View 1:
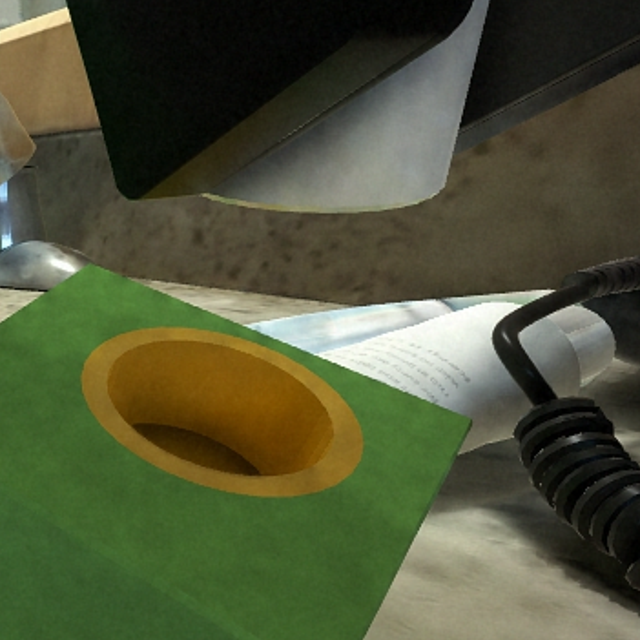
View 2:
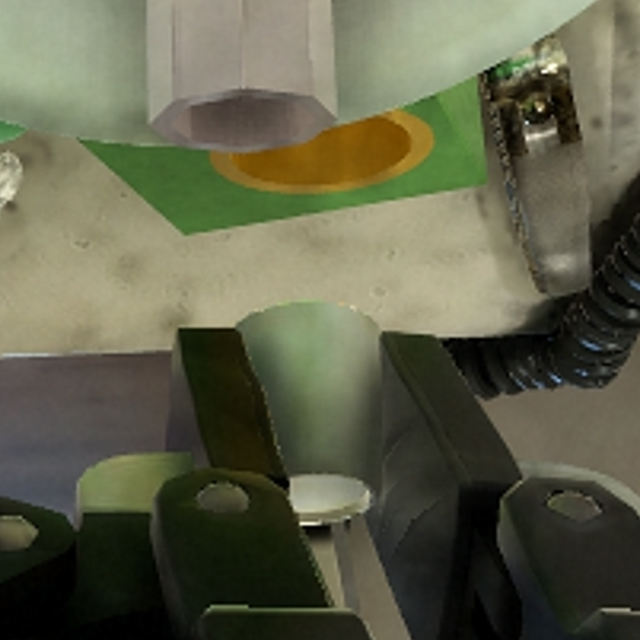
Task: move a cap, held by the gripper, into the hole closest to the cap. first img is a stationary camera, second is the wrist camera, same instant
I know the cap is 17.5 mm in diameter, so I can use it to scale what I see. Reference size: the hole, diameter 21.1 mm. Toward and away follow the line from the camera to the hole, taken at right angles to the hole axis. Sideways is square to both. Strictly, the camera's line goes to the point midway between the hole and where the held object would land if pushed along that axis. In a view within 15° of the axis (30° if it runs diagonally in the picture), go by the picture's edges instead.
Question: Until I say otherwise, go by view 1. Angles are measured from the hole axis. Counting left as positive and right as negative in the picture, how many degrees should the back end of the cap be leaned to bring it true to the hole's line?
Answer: -11°

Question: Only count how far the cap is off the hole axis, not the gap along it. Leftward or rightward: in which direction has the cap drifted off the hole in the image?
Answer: Leftward

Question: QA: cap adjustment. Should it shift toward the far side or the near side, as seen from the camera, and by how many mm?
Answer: Far side, 3.3 mm

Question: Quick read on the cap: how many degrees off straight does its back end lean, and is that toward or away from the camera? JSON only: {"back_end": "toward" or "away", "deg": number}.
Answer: {"back_end": "away", "deg": 6}

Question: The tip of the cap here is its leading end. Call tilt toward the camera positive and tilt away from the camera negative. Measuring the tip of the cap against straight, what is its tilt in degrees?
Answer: +6°
